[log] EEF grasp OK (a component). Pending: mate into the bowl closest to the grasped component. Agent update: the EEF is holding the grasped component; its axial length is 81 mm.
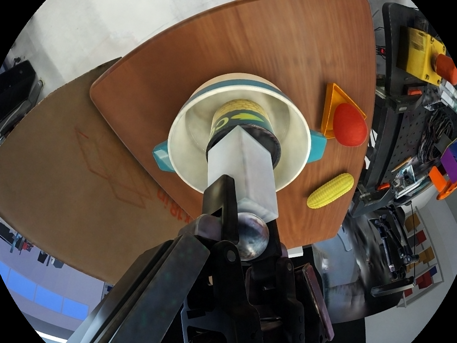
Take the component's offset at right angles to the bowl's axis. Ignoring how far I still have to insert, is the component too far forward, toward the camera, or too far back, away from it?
It's too far forward.
